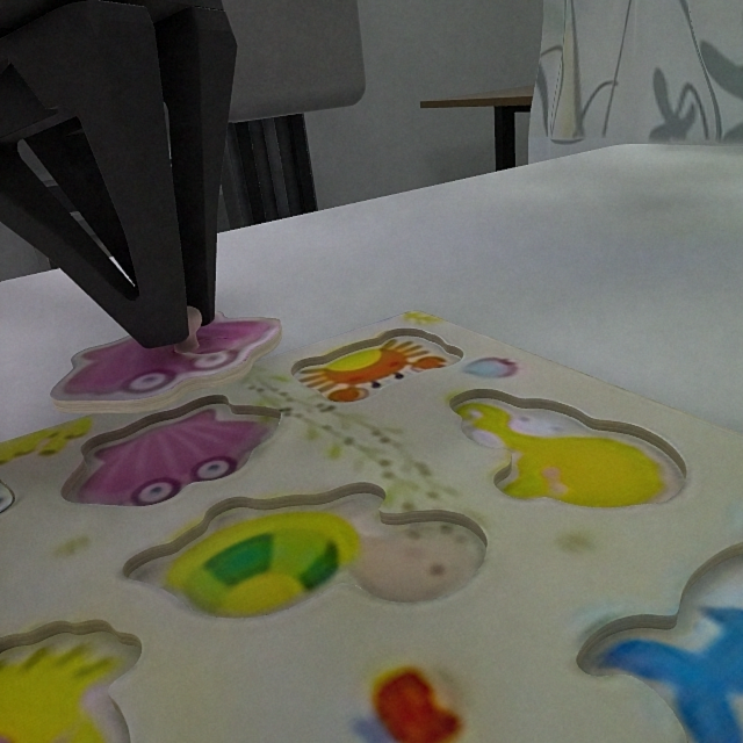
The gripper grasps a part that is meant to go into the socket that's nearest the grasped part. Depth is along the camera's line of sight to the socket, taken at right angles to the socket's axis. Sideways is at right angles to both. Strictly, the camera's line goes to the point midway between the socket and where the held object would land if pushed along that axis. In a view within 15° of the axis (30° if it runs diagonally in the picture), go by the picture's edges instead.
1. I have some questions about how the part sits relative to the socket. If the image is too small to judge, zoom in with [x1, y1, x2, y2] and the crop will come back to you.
[0, 270, 410, 680]
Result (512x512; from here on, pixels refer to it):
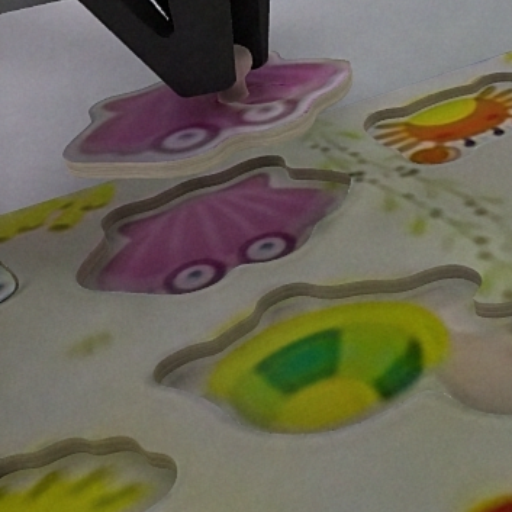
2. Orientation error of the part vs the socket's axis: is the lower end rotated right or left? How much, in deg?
0 deg
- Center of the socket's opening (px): (221, 220)
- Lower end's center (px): (219, 115)
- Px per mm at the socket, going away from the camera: 2.0
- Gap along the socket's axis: 27.1 mm
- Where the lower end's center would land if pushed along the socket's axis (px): (246, 214)
